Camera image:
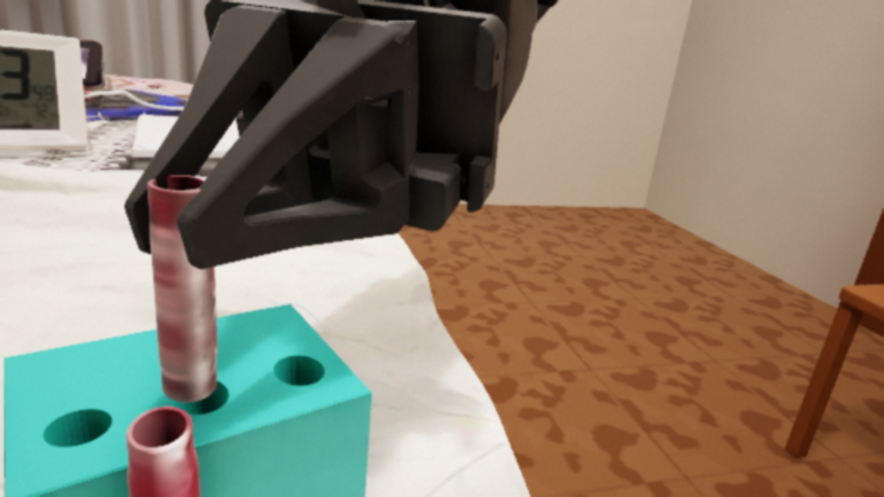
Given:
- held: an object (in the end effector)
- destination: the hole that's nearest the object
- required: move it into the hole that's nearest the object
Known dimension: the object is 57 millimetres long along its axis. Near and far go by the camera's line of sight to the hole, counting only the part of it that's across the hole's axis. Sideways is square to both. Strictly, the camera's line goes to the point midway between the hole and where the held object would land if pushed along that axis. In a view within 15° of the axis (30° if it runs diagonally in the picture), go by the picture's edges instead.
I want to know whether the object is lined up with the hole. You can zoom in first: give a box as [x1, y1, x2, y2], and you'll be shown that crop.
[0, 160, 320, 480]
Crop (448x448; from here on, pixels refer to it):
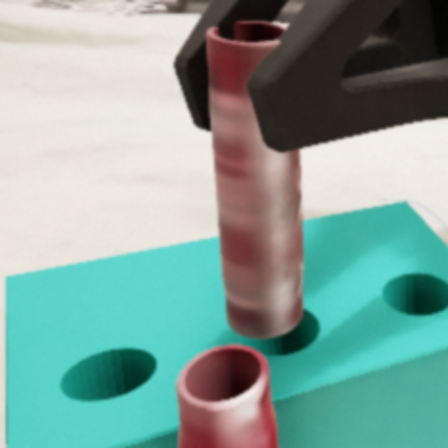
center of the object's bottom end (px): (265, 317)
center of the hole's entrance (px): (279, 329)
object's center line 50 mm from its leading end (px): (252, 71)
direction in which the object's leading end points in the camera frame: [-0.12, 0.92, 0.36]
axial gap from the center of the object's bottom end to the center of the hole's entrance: 4 mm
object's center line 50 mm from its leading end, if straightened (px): (249, 69)
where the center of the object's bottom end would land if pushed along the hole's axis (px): (266, 334)
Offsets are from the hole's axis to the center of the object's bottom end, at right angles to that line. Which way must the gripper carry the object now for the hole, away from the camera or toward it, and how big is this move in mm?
Away from the camera, 1 mm.
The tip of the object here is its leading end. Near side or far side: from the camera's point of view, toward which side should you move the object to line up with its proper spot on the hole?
Far side
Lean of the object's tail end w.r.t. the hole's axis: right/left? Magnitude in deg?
right, 0.6°
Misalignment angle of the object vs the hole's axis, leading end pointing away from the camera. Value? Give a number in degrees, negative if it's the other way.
1.2
